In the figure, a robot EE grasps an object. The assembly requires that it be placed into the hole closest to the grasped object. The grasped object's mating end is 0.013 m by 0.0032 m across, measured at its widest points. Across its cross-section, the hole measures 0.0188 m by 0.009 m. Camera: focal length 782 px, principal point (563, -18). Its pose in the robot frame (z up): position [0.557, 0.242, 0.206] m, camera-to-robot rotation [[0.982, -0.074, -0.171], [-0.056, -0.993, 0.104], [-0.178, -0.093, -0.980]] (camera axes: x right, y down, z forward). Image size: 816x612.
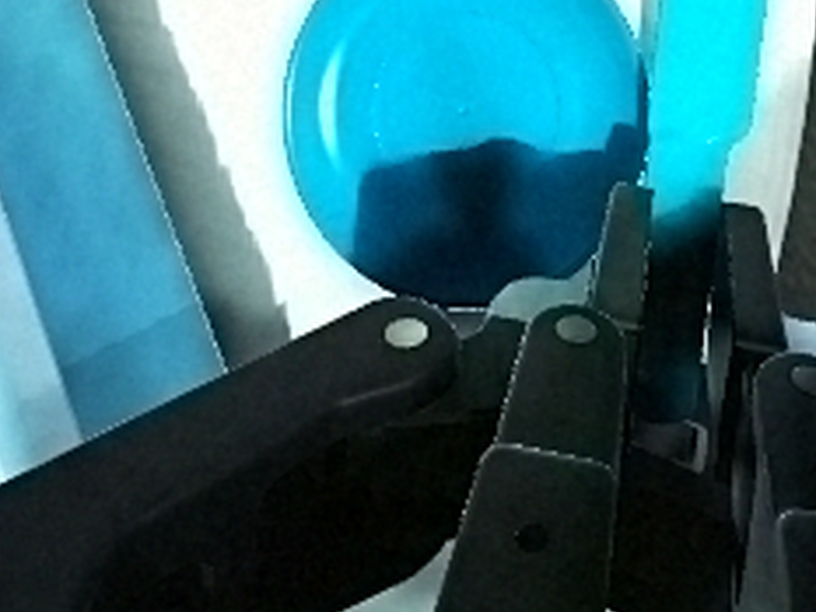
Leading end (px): (656, 419)
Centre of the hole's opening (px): (645, 425)
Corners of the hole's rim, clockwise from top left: (601, 387), (699, 428), (694, 466), (590, 422)
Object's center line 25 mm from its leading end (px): (670, 297)
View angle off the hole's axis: 48°
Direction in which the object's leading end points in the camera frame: [-0.07, 0.97, 0.24]
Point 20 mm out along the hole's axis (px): (675, 334)
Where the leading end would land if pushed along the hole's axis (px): (654, 425)
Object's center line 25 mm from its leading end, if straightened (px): (694, 303)
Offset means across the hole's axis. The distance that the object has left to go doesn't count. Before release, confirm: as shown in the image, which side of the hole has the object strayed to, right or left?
Right
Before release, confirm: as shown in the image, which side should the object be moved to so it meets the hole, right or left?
Left
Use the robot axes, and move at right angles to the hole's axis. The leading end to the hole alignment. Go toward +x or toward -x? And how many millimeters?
1.5 mm -x
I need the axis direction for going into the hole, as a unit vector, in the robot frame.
[-0.34, -0.89, -0.30]
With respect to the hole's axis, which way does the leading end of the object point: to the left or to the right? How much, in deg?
10° right
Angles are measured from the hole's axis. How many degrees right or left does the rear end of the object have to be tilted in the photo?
10° right.
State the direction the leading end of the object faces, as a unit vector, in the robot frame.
[-0.18, -0.93, -0.31]
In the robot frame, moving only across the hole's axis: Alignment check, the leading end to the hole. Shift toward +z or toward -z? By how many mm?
0.8 mm +z
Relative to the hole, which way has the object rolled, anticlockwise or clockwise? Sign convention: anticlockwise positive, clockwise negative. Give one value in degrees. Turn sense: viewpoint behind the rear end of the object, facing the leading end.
5
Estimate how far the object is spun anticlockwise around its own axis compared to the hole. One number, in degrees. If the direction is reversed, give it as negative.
5
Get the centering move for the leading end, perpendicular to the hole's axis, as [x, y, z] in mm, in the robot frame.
[-1.5, 0.3, 0.8]
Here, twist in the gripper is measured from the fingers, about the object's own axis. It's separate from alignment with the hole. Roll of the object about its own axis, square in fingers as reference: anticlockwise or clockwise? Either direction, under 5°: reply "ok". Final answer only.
ok
